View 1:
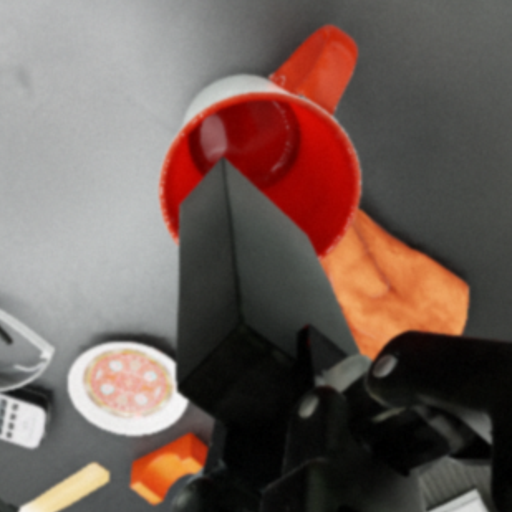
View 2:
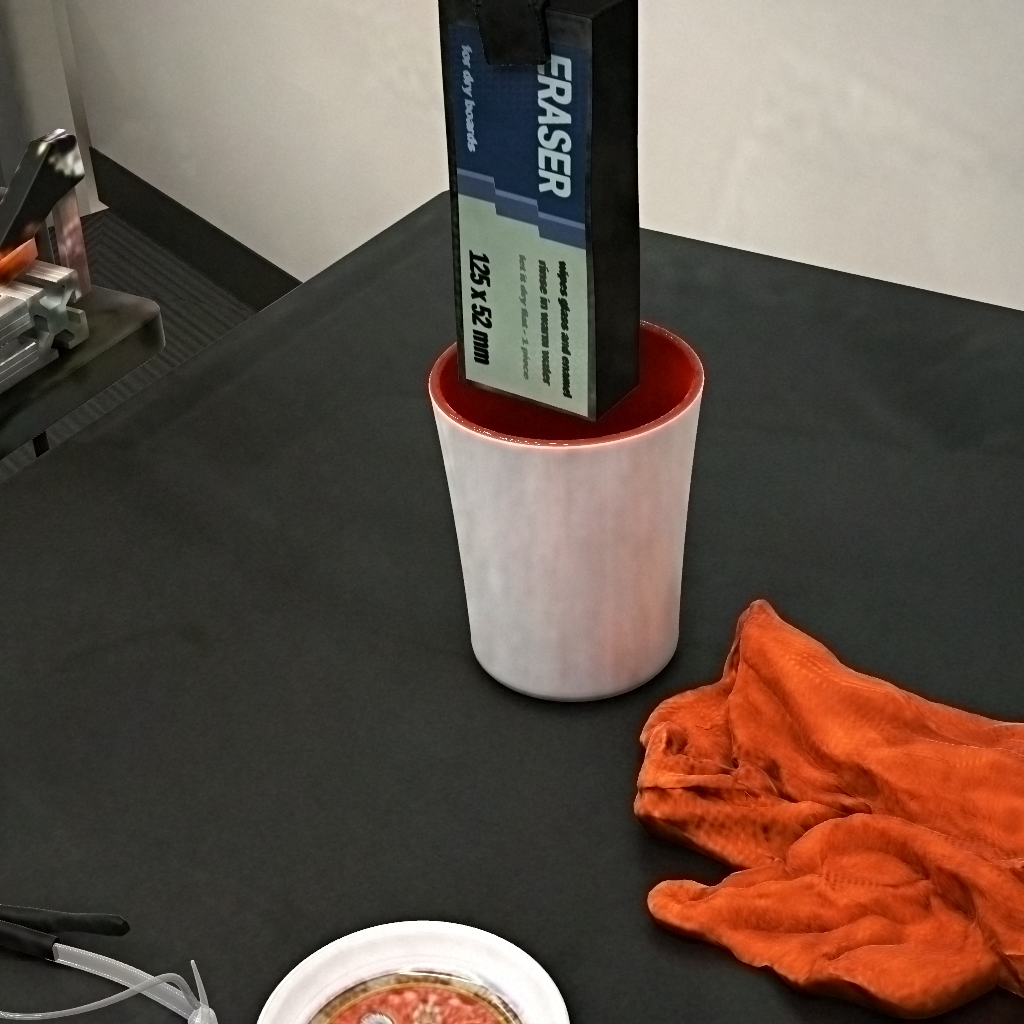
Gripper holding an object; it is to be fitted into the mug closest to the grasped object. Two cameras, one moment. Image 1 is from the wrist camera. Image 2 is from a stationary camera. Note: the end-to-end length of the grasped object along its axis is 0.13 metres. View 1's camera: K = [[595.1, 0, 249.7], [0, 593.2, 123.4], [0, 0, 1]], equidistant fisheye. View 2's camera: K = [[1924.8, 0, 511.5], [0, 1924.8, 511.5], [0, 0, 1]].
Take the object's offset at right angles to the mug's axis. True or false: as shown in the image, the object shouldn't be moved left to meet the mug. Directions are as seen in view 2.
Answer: True
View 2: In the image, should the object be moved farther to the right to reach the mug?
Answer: Yes
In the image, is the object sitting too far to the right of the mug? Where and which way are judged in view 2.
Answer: No
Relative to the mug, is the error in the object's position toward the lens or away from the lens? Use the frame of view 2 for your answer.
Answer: Toward the lens
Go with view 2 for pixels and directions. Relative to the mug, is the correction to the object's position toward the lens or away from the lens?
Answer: Away from the lens
